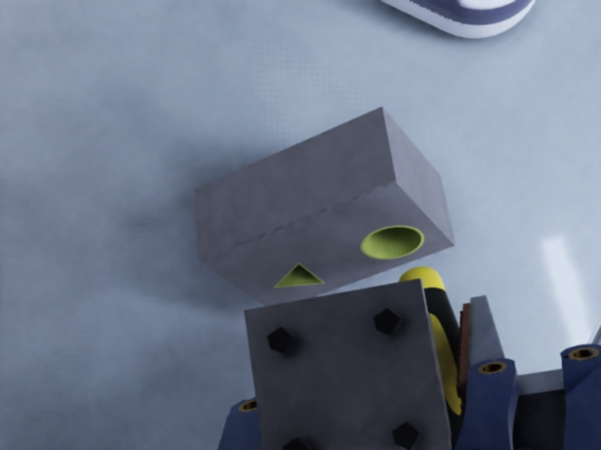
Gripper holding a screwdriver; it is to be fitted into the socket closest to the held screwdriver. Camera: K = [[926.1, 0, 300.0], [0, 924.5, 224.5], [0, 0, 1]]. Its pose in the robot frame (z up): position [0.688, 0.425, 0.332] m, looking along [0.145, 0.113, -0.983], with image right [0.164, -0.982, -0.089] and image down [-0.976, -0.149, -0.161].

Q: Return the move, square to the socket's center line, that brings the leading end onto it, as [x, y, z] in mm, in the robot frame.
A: [-0.1, 5.9, 4.0]
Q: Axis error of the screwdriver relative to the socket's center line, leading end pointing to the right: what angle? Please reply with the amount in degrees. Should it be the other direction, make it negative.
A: -4
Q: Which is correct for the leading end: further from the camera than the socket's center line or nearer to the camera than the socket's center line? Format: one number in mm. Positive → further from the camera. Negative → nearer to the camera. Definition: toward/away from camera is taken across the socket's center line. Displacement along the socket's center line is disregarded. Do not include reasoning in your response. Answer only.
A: 5
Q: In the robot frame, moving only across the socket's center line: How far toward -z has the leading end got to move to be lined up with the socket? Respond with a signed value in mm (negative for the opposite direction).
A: -4
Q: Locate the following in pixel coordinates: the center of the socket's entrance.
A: (392, 242)
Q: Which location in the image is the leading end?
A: (416, 273)
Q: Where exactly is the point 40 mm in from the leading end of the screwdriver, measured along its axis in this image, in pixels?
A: (450, 395)
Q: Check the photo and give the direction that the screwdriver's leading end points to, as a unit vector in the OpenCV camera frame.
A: [-0.16, -0.81, 0.56]
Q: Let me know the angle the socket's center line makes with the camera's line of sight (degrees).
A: 59 degrees
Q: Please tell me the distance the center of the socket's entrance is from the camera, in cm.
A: 28.0 cm
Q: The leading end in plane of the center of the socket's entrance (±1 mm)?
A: no
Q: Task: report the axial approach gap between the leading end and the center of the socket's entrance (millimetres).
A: 9 mm
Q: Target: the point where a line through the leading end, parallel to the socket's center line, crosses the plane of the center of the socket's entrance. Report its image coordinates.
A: (411, 247)
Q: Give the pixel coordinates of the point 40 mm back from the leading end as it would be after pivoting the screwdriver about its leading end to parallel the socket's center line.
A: (440, 398)
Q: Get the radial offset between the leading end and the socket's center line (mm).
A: 7 mm
